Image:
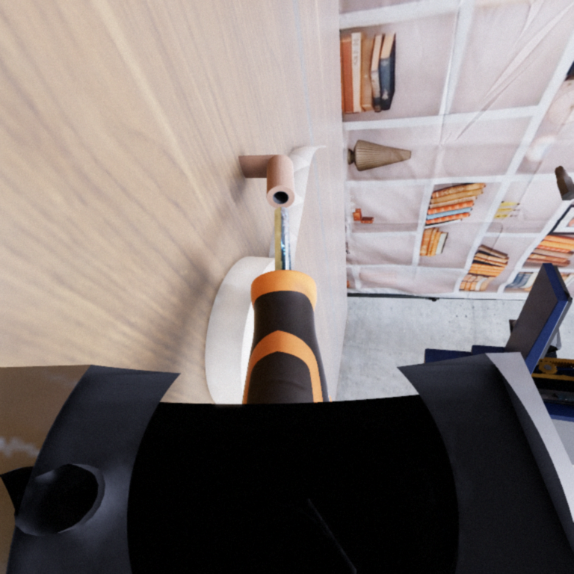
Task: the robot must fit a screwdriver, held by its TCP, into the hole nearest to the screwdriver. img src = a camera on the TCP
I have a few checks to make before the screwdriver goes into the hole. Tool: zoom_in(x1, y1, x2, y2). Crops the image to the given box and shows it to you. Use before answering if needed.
zoom_in(230, 150, 330, 250)
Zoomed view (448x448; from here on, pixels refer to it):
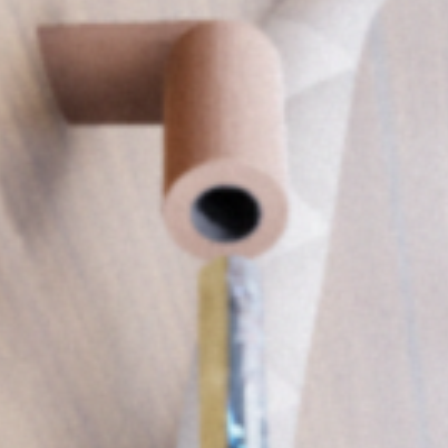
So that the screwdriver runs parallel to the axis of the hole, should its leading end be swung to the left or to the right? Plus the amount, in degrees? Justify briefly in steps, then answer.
Leading end at [230, 277]
20 mm back along its center line: [233, 400]
If it were straight, that would be at [232, 392]
The difference has a component of 0.3 px to the right
At about 8.23 px/mm, that's 0.3 / 8.23 = 0.0 mm
Its rear end leans asin(0.0 / 20) = 0° that way
So: 0°
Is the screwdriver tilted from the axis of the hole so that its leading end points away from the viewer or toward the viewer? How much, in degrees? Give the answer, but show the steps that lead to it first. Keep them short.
If it were straight, the screwdriver would be seen about 42° from end-on
It's seen about 46° from end-on
Its rear end leans 46 - 42 = 4° away from the viewer, so its leading end points toward the viewer
So: toward, 4°
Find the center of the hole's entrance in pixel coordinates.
[226, 214]
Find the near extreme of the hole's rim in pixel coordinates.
[225, 186]
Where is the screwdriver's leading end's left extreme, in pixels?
[197, 278]
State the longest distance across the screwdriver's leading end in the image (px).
64 px
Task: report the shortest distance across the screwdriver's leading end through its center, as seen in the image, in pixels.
46 px
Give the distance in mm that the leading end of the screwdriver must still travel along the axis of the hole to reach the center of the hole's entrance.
11.5 mm
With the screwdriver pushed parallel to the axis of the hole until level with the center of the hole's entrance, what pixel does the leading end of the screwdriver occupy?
[228, 217]
